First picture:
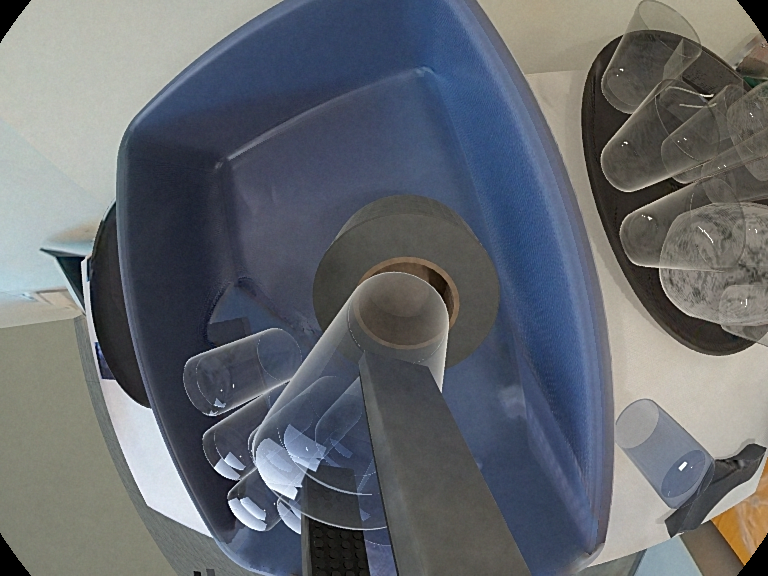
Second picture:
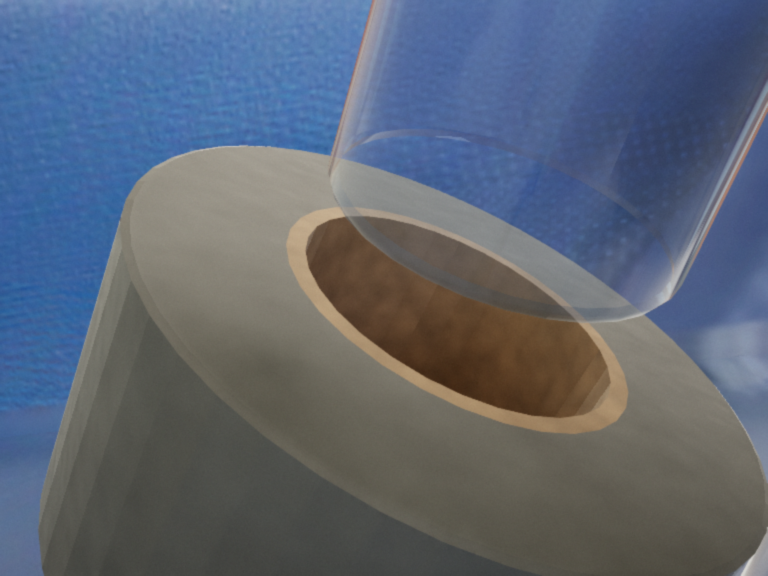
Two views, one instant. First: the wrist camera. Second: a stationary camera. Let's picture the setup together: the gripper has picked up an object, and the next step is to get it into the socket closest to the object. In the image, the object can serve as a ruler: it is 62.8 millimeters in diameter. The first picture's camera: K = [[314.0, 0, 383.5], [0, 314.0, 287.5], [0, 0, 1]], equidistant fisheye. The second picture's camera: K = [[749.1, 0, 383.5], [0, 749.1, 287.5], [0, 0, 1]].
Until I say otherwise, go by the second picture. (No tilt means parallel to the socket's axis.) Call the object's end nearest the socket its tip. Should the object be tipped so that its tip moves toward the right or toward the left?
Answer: Its tip should move toward the left.

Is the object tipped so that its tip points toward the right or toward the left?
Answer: Its tip points toward the right.

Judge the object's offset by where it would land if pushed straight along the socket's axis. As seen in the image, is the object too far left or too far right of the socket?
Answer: Too far left

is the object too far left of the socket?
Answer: yes

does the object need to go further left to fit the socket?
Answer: no

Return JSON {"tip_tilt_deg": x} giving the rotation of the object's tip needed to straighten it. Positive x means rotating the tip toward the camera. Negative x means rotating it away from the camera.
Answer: {"tip_tilt_deg": 8.6}

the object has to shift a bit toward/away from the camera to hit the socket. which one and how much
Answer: away, 6 mm
